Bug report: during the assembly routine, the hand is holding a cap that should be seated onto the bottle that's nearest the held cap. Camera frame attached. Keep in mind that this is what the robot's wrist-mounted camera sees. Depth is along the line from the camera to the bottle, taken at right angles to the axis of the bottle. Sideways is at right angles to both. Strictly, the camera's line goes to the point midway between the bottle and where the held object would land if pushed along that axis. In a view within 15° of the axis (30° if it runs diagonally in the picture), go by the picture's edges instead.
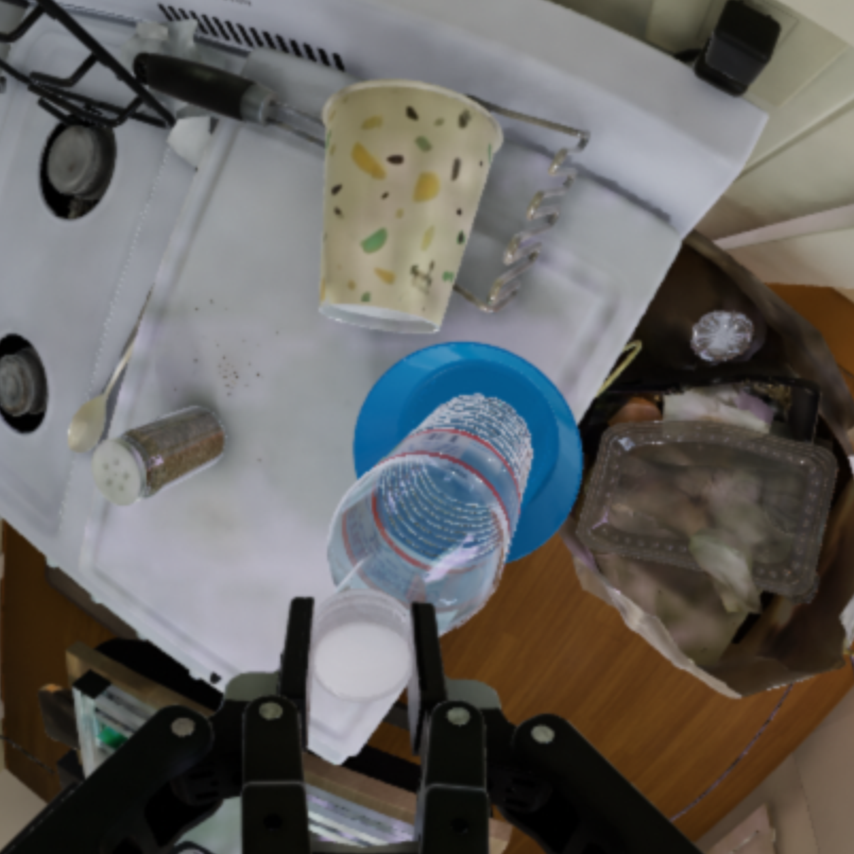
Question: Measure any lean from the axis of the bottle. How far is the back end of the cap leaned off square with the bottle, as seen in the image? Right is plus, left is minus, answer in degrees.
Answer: 18°
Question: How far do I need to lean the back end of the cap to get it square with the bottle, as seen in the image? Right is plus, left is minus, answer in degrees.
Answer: -18°
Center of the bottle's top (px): [371, 614]
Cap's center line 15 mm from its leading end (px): [362, 665]
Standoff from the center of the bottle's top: 9.1 mm
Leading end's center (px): [361, 632]
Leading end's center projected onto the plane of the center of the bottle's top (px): [372, 616]
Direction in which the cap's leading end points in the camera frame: [-0.07, -0.32, 0.95]
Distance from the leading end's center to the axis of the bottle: 0.7 mm
